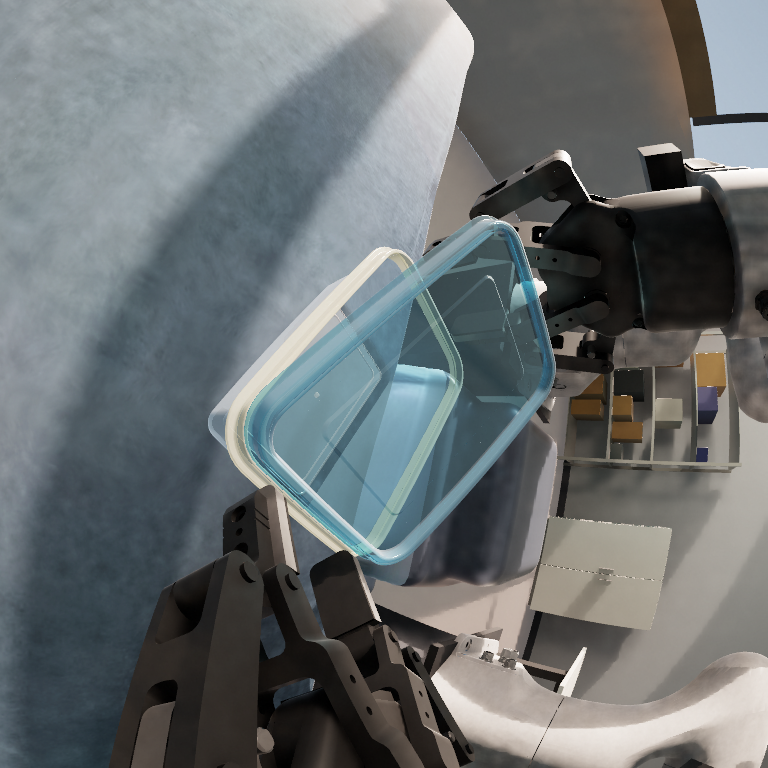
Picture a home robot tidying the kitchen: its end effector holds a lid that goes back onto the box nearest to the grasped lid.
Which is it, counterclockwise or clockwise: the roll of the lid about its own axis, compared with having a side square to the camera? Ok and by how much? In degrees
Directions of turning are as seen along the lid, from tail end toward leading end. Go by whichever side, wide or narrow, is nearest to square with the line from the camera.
Clockwise, 30°
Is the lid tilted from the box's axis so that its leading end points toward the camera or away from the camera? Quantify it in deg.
Away, 14°
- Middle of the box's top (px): [386, 395]
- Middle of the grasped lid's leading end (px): [439, 394]
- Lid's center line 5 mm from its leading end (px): [447, 398]
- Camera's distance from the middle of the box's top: 18.6 cm
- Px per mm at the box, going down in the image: 2.0
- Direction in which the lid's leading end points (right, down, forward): [-0.56, -0.25, 0.79]
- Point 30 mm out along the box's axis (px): [438, 396]
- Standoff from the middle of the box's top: 31.0 mm
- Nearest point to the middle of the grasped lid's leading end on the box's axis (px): [440, 396]
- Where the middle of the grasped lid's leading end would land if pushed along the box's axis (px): [385, 394]
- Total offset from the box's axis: 1.0 mm
